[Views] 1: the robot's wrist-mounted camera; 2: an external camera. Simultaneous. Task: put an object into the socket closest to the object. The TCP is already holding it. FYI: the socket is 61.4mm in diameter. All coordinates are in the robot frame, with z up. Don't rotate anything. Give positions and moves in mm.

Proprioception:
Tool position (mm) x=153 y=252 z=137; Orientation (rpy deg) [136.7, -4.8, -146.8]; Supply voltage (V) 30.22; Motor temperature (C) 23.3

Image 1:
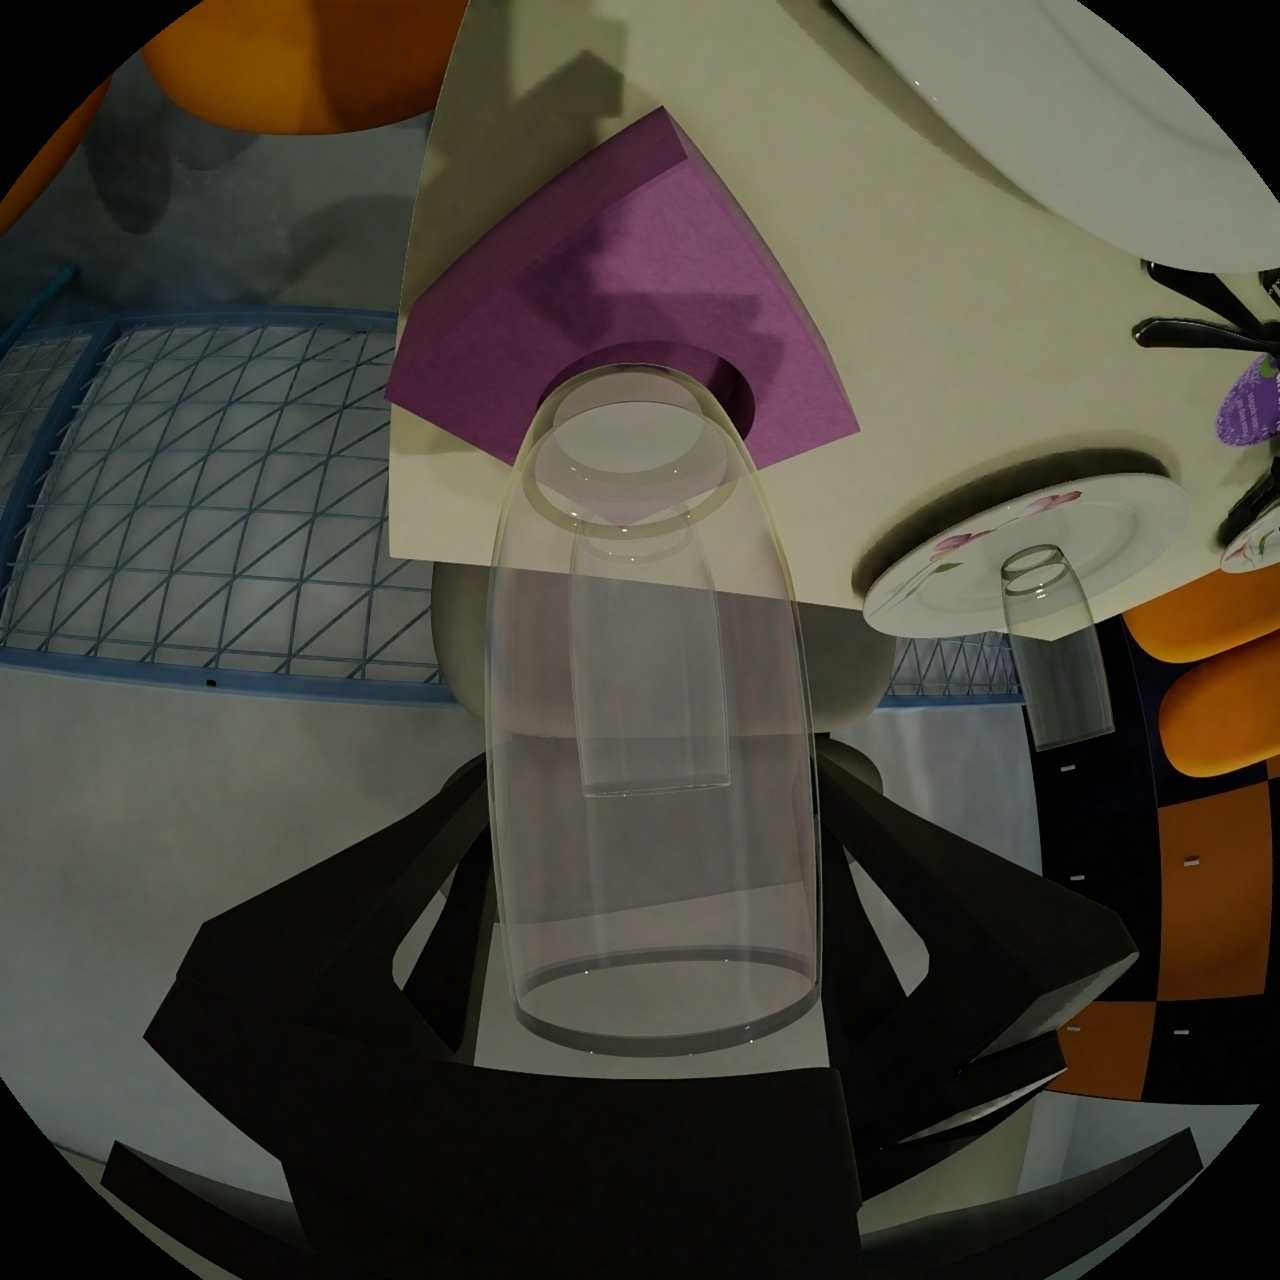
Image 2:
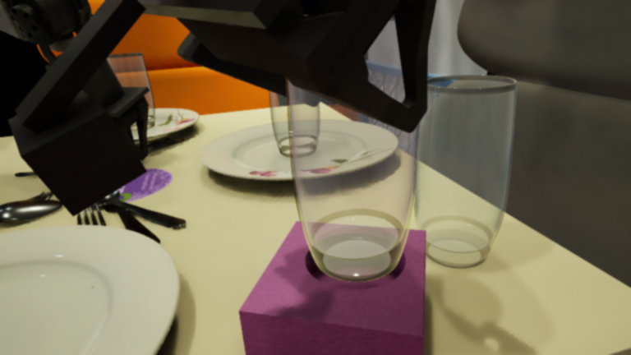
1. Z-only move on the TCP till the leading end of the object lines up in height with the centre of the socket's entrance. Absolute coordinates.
x=153 y=252 z=133
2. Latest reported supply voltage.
30.22 V
